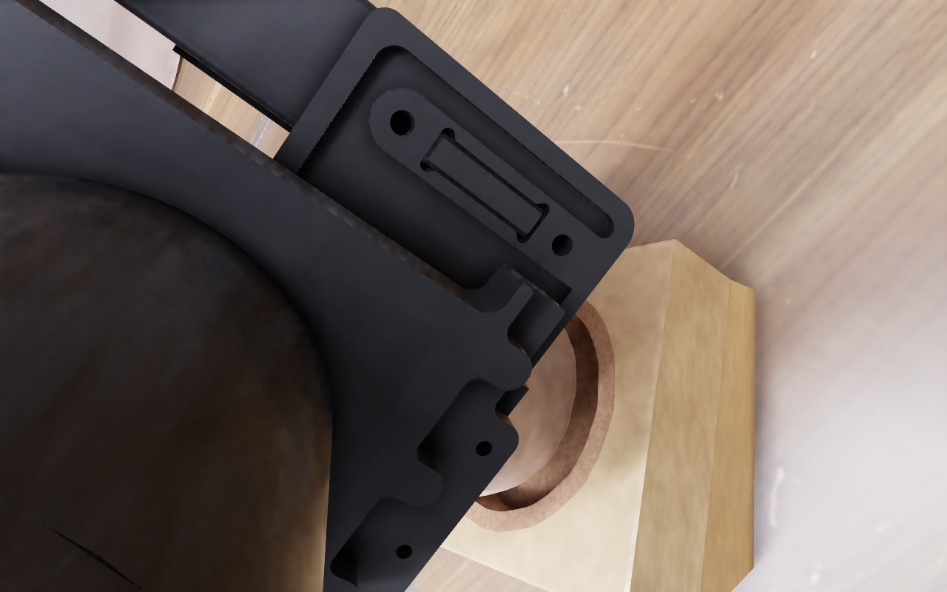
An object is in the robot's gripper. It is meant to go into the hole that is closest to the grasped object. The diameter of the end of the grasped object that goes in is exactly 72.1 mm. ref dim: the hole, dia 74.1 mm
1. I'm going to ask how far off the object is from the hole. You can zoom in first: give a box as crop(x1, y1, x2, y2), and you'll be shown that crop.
crop(320, 120, 770, 570)
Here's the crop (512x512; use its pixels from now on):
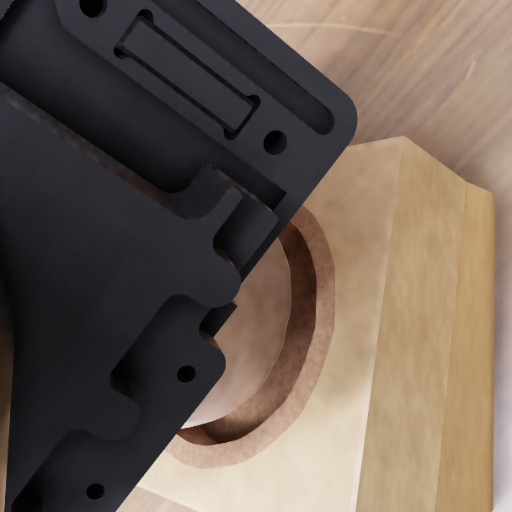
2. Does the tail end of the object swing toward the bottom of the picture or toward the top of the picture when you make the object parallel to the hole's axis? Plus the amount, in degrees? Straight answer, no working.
1 degree up
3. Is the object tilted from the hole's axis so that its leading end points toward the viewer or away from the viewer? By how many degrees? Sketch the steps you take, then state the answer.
Leading end at x=183, y=302
10 mm back along its center line: x=164, y=297
If it were straight, that would be at x=157, y=293
The difference has a component of 6.3 px toward the viewer
At about 2.03 px/mm, that's 6.3 / 2.03 = 3.1 mm
Its tail end leans asin(3.1 / 10) = 18° that way, so its leading end points away from the viewer
Final answer: 18 degrees away
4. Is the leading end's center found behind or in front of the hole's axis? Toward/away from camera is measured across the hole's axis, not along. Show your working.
Leading end at x=183, y=302, hole at x=219, y=317
Gap along the axis ≈ 12.2 mm
Pushed straight in, it lands at x=212, y=313
Its miss has a component of 8.4 px away from the viewer
Scale that way ≈ 2.15 px/mm
Offset = 8.4 / 2.15 = 3.9 mm
Final answer: behind
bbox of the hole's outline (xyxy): [143, 205, 316, 444]
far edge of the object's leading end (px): x=99, y=273
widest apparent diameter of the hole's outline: 247 px
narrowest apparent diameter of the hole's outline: 164 px
